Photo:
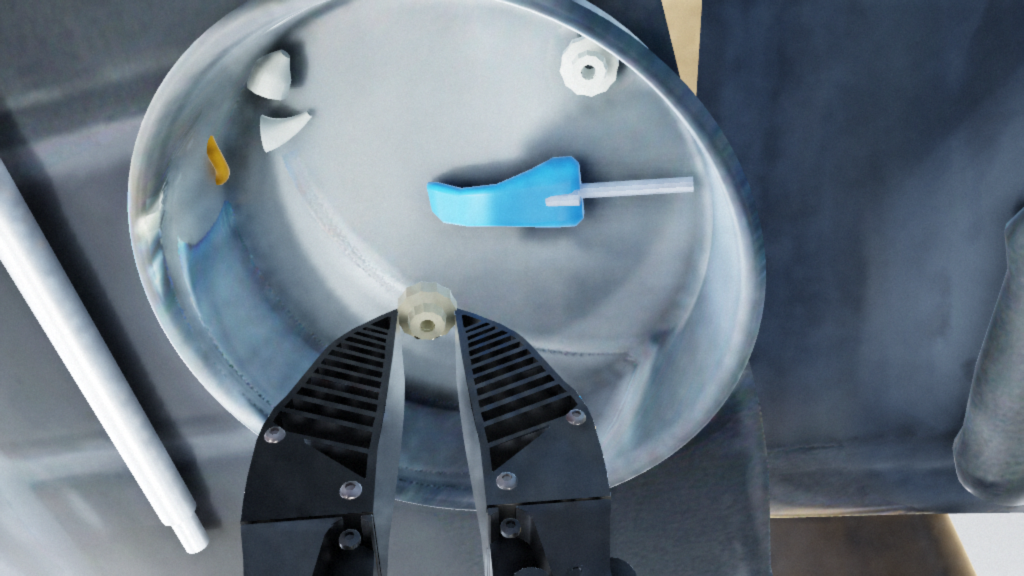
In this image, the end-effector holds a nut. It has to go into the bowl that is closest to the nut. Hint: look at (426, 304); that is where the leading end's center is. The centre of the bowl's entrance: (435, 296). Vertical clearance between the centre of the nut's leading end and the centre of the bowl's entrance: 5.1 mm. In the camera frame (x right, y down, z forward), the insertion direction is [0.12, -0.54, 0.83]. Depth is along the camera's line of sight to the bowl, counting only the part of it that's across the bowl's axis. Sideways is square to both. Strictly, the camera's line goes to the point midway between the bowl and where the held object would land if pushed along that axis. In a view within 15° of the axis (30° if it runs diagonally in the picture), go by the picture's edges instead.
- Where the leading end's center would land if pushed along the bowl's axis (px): (431, 292)

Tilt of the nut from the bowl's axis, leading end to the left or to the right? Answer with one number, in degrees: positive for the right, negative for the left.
-12.9
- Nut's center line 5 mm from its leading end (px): (427, 316)
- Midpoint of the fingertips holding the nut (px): (429, 355)

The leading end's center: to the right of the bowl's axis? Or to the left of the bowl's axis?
Left

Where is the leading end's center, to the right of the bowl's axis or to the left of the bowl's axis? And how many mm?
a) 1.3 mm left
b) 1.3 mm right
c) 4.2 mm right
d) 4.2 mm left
a
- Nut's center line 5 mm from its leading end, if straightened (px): (422, 315)
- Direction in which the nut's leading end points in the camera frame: [-0.11, -0.56, 0.82]
